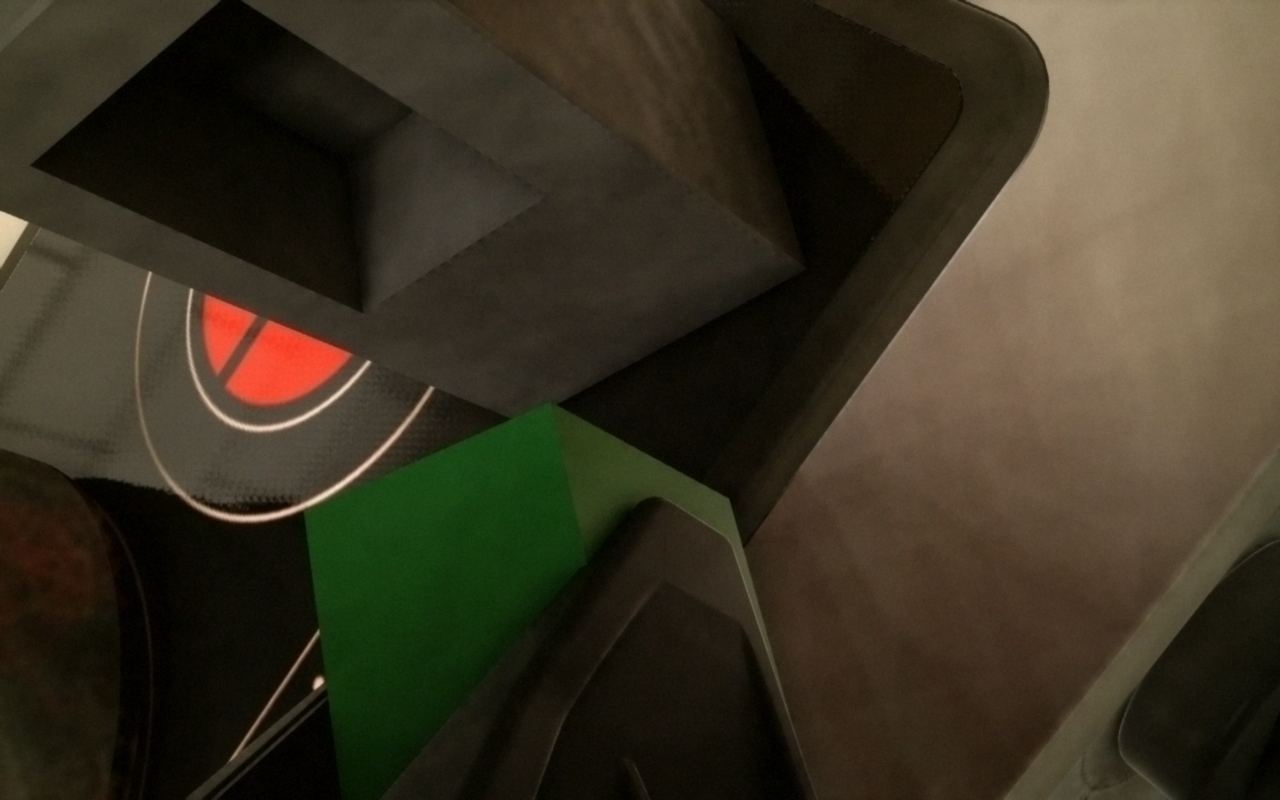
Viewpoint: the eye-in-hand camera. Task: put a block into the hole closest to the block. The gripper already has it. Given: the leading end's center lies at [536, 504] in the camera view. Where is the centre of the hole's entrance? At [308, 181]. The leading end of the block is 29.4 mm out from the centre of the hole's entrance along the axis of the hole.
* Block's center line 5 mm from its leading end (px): [546, 551]
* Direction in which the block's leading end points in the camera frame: [-0.23, -0.89, 0.40]
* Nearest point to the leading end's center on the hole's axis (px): [333, 452]
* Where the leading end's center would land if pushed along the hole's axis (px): [495, 262]

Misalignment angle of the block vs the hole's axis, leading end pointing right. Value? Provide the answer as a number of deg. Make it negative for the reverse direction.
-2

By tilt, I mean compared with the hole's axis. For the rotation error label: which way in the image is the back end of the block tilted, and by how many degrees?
Right, 2°

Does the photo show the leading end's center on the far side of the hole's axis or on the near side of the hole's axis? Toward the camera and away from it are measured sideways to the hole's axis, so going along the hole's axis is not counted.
Far side

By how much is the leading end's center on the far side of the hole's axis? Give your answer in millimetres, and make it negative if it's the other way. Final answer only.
17

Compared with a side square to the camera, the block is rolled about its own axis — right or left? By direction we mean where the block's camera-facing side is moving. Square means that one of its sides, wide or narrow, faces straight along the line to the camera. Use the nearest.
Left

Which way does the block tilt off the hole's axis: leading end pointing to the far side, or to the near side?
Near side

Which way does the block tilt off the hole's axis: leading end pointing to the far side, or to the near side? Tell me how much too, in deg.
Near side, 3°

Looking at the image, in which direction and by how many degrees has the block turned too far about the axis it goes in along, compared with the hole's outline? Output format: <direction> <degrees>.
clockwise 8

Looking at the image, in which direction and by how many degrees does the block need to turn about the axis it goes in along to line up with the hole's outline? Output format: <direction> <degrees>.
counterclockwise 8
